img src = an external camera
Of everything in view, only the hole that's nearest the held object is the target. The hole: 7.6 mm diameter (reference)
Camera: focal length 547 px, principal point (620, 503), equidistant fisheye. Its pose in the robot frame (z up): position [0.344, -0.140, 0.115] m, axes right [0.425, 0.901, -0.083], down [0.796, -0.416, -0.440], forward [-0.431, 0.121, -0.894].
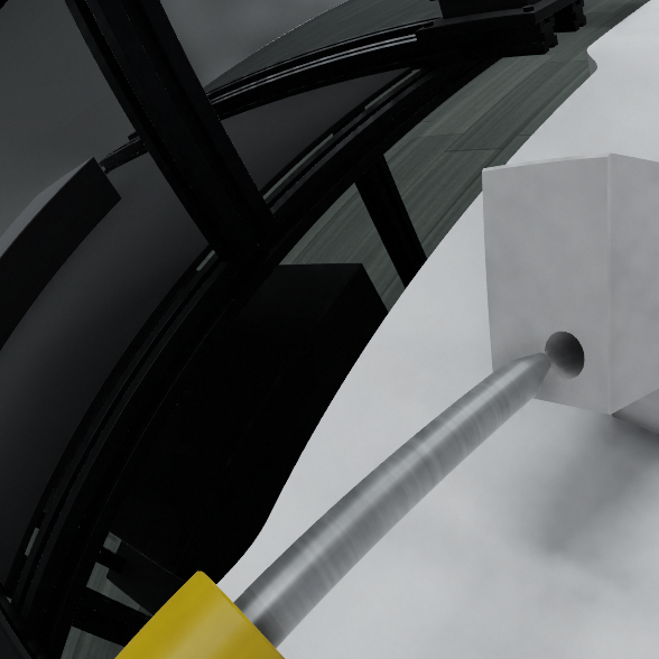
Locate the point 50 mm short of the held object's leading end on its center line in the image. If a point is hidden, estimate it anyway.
(258, 621)
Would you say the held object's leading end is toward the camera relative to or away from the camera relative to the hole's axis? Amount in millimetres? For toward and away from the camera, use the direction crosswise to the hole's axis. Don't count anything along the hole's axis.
Toward, 2 mm
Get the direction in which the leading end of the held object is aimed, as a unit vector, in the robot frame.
[-0.57, 0.75, -0.33]
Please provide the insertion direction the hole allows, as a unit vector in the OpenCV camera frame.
[0.52, -0.42, 0.74]
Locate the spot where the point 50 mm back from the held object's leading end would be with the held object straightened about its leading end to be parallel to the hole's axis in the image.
(192, 515)
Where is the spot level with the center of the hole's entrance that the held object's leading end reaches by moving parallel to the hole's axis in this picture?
(572, 350)
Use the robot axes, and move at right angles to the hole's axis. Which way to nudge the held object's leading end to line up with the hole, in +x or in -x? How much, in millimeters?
-x, 1 mm
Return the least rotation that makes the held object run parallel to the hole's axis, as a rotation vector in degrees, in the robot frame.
[-9, -9, -5]
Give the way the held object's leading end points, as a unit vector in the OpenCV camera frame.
[0.47, -0.62, 0.63]
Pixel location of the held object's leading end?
(544, 360)
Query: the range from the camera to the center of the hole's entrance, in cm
8.4 cm
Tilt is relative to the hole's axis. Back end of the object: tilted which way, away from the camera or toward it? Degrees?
Away from the camera, 2°
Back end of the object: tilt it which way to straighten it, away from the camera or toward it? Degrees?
Toward the camera, 2°
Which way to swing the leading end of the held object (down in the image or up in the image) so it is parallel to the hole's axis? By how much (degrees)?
Down, 13°
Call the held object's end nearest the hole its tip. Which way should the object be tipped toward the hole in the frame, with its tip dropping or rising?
dropping
